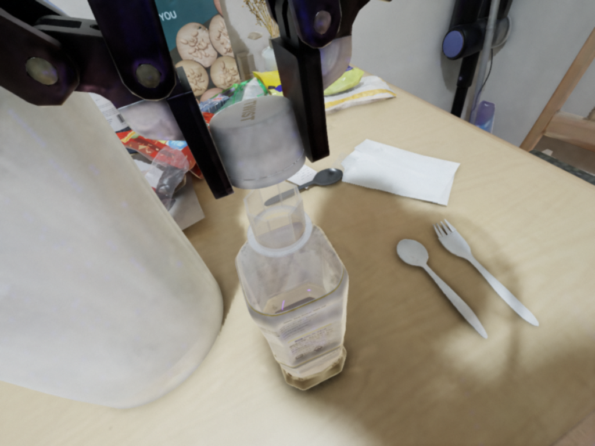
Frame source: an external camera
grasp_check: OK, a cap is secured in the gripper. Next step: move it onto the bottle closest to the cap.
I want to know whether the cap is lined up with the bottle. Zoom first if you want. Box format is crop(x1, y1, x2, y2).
crop(160, 30, 360, 230)
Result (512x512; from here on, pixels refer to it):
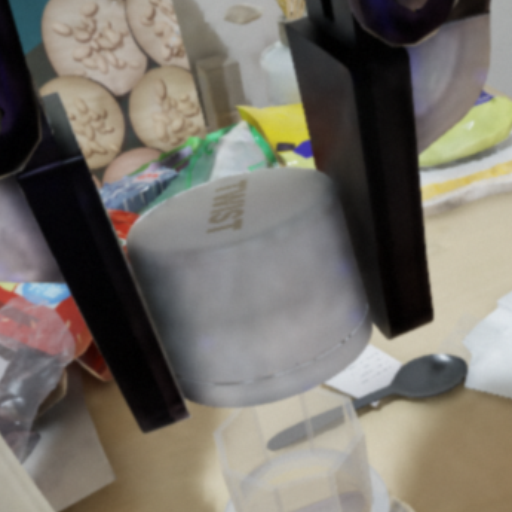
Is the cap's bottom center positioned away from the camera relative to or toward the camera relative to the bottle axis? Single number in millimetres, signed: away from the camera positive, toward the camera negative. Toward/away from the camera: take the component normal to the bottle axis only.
0.1
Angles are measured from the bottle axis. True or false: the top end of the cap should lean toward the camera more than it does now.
True
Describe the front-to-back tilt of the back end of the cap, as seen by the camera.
Leaning away from the camera
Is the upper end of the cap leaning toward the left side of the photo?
Yes
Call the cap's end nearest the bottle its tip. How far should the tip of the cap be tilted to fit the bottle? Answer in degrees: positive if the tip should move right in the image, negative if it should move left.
-4°
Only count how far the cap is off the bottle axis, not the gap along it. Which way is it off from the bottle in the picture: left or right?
Right
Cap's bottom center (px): (270, 345)
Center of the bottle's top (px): (287, 433)
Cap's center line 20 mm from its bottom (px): (230, 218)
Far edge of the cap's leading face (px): (261, 302)
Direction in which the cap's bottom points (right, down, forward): [0.20, 0.73, 0.65]
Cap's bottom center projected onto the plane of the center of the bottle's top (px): (291, 431)
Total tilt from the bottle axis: 9°
